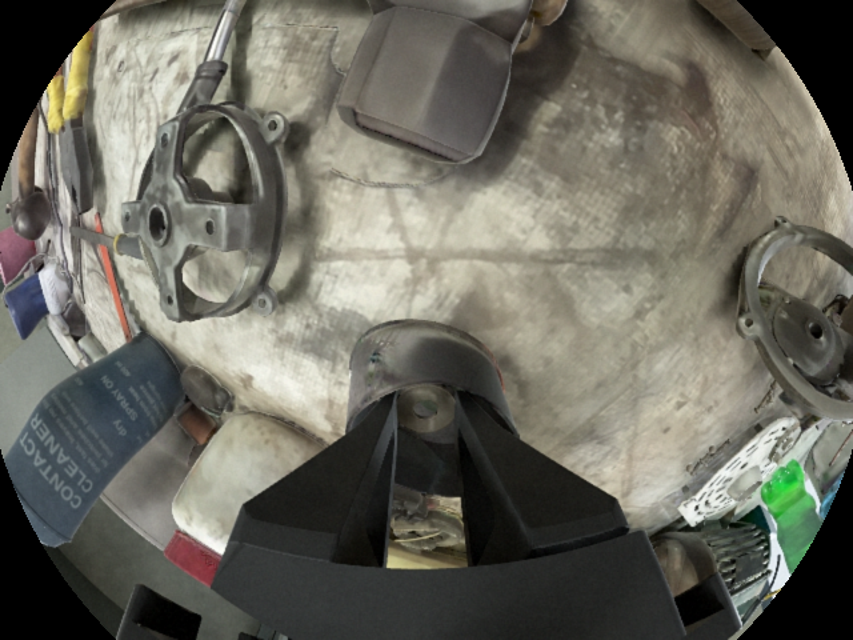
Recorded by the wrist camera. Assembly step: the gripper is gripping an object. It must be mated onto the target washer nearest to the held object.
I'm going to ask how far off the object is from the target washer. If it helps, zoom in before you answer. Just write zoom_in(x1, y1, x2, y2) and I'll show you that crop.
zoom_in(360, 280, 540, 460)
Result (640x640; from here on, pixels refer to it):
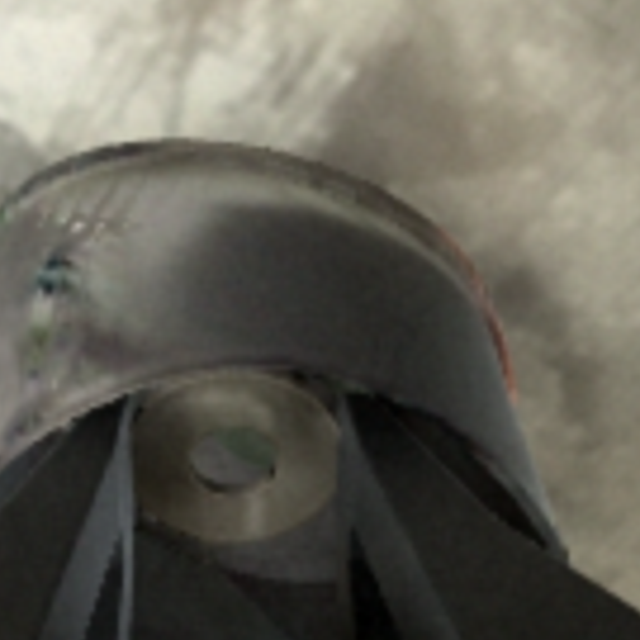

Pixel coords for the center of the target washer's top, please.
(295, 406)

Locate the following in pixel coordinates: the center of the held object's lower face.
(234, 452)

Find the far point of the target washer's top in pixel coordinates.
(281, 474)

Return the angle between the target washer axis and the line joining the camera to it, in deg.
43

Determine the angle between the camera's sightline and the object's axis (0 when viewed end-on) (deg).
38

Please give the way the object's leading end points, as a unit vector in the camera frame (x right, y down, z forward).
[-0.02, -0.37, 0.93]

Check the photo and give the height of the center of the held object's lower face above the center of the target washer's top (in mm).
21.4

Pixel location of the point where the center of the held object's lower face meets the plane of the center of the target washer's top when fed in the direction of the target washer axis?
(260, 328)

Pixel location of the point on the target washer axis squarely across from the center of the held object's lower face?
(275, 531)

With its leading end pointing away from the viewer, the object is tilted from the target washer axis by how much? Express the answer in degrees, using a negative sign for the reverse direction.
9

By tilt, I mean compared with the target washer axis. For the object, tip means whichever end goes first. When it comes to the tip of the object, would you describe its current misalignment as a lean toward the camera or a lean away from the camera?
Away

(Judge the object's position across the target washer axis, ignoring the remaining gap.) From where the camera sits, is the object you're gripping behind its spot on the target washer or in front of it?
In front
